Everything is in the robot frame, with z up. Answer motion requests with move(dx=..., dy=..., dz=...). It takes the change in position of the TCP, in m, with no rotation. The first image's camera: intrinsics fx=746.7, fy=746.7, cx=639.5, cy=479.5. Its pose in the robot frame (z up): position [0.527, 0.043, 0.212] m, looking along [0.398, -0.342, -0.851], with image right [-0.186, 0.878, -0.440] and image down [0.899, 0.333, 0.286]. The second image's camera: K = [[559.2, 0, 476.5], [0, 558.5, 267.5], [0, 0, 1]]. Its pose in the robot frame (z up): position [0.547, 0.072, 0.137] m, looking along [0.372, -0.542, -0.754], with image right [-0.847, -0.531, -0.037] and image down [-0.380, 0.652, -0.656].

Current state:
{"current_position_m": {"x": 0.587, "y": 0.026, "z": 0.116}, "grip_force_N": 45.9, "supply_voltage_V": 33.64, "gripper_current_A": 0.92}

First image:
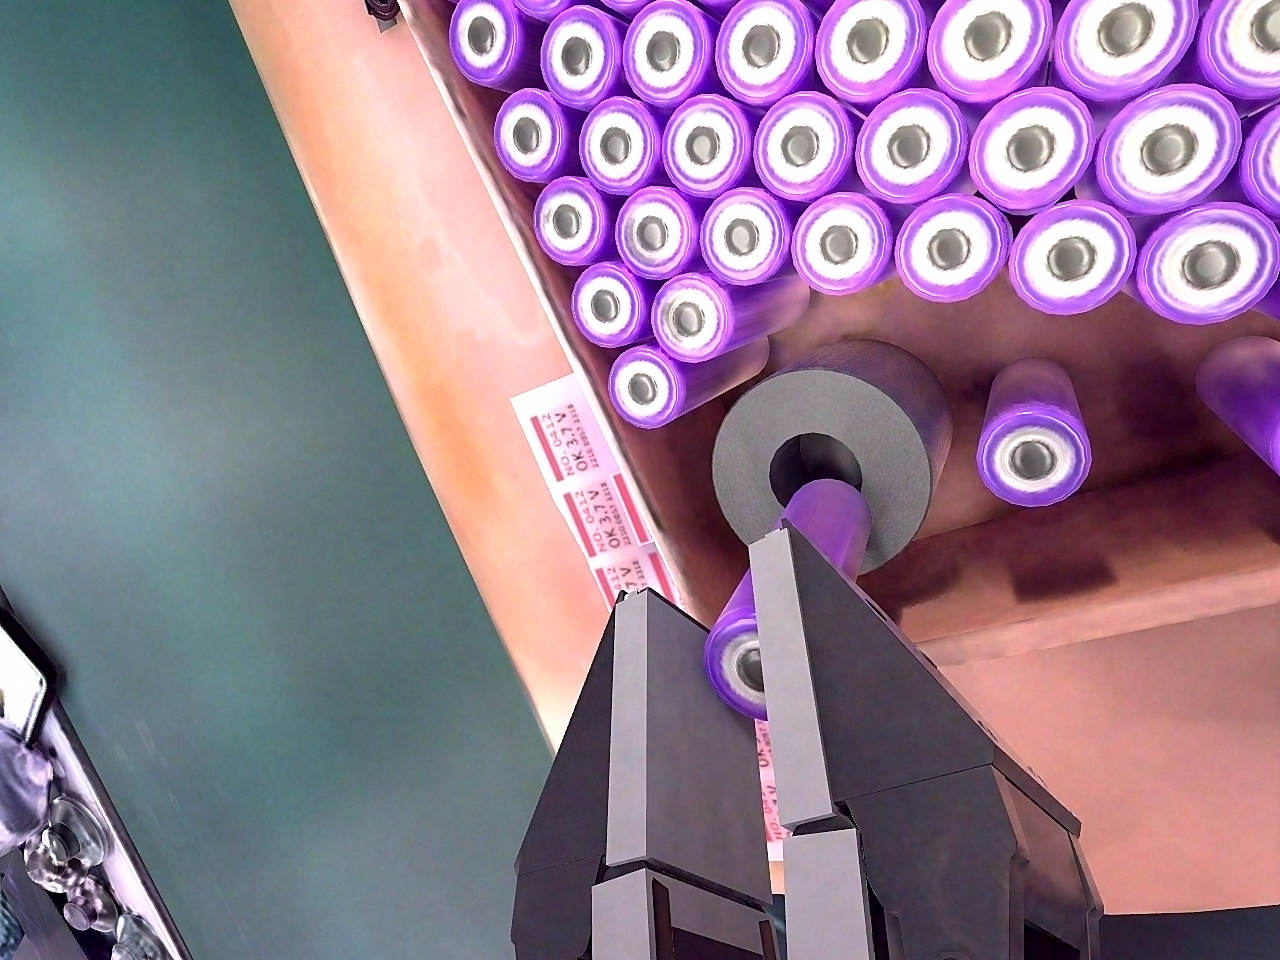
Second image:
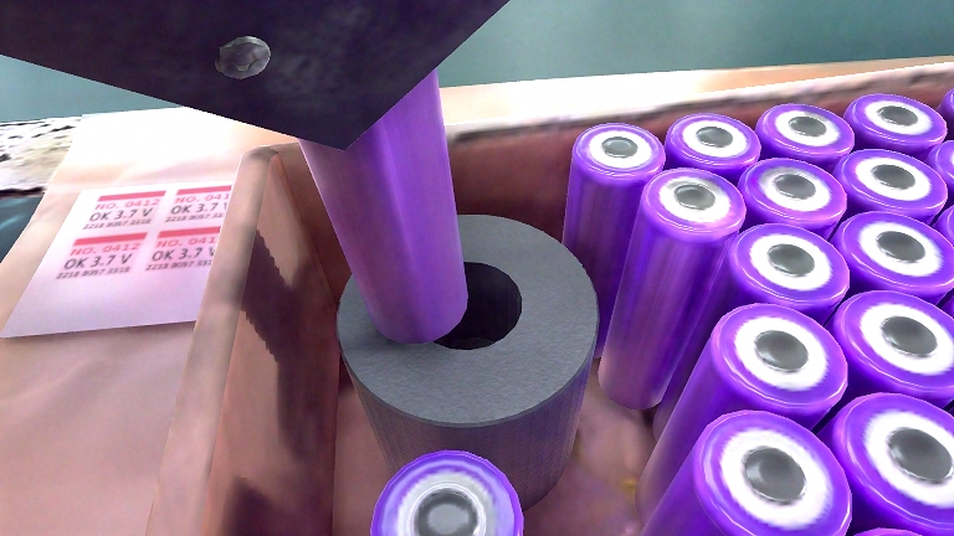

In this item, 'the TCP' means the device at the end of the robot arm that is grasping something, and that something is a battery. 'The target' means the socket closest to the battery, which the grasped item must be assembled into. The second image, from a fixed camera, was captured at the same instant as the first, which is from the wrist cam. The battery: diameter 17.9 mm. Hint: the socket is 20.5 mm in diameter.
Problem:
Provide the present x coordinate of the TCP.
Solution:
0.587
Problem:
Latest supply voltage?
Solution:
33.64 V
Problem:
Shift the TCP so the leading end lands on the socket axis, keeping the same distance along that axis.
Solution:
move(dx=-0.006, dy=-0.006, dz=0.000)
